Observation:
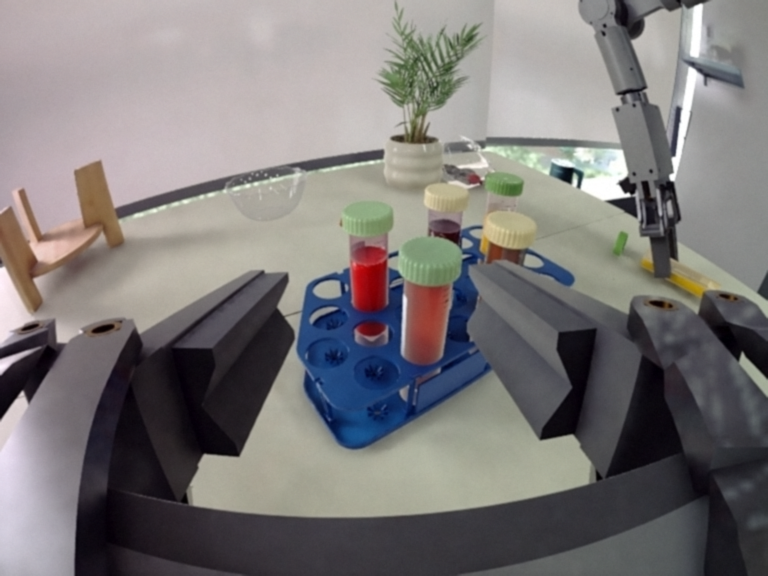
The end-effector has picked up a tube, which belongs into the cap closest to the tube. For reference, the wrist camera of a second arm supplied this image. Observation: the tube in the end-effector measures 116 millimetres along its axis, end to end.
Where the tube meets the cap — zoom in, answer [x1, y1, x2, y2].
[590, 200, 720, 330]
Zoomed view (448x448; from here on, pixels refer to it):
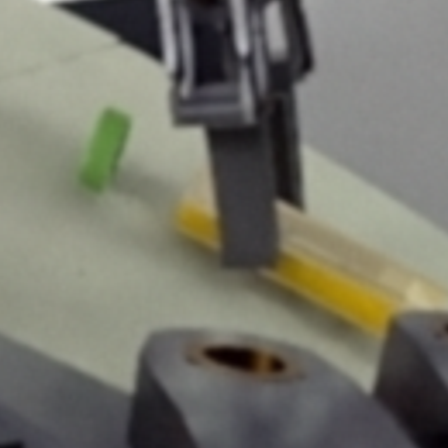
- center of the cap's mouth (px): [117, 156]
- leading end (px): [190, 196]
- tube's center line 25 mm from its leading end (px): [244, 222]
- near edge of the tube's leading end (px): [184, 193]
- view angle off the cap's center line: 86°
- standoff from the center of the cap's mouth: 34.7 mm
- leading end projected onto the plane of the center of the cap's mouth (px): [115, 160]
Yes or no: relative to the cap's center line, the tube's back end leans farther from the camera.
no
